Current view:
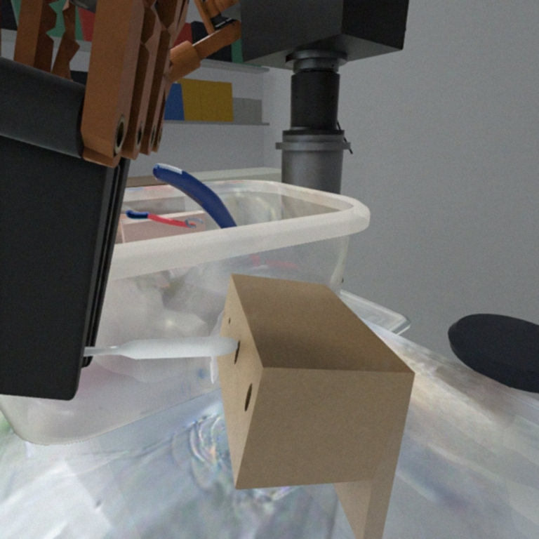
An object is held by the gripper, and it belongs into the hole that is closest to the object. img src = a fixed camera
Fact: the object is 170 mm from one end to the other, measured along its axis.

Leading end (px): (237, 345)
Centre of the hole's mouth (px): (237, 352)
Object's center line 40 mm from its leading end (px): (102, 351)
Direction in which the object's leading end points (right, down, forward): [0.98, 0.01, 0.22]
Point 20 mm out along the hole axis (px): (173, 349)
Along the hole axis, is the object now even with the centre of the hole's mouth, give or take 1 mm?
Yes
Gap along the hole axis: 0 mm
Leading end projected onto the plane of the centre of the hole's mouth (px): (239, 345)
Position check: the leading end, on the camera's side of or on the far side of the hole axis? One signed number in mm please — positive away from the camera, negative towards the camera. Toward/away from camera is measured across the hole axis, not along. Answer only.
-2
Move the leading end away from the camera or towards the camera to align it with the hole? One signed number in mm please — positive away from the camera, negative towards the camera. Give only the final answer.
2
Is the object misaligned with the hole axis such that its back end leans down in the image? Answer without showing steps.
Yes
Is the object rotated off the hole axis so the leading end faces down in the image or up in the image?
Up
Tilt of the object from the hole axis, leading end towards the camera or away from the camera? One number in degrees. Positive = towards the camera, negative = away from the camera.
5
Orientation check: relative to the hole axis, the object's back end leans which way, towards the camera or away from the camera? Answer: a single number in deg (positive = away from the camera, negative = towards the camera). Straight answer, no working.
5
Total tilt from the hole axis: 8°
